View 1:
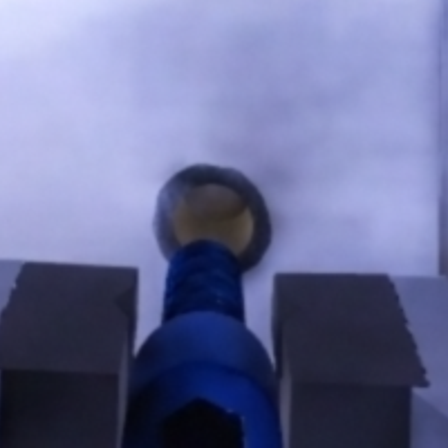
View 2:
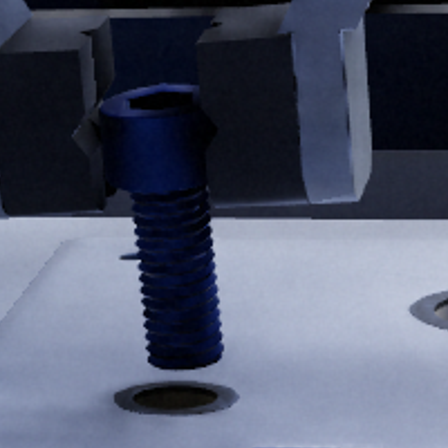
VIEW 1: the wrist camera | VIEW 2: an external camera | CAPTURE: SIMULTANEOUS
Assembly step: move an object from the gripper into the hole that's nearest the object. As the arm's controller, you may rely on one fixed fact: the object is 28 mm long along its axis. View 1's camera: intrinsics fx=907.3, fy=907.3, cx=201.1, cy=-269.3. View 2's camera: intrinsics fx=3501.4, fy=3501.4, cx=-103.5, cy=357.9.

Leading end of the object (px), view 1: (204, 277)
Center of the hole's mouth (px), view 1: (212, 225)
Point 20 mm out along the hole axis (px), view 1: (198, 338)
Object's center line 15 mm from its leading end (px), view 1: (203, 355)
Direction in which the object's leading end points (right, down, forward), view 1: [0.01, 0.13, 0.99]
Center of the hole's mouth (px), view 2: (175, 397)
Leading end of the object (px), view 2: (186, 358)
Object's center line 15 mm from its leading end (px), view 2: (172, 221)
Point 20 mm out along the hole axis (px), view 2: (170, 208)
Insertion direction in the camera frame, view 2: [0.05, 0.96, 0.26]
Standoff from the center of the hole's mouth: 3.0 mm
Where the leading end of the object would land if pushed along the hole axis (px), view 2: (186, 387)
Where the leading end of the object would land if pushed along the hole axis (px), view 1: (206, 262)
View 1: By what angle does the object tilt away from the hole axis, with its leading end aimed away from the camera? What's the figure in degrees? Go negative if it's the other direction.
5
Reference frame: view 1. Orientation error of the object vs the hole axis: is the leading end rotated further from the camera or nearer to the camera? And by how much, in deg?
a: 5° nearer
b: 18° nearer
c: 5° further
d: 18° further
c
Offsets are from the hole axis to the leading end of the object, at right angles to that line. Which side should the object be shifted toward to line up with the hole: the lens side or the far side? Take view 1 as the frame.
the lens side
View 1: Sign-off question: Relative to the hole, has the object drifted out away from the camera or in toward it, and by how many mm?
Out away from the camera, 4.0 mm
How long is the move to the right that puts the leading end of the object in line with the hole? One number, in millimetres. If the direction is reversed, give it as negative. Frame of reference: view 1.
0.2
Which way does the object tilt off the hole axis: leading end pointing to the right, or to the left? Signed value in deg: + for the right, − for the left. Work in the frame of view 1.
-3
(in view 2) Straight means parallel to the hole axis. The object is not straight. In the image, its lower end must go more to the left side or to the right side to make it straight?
left
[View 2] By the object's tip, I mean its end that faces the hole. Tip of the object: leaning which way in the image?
Right
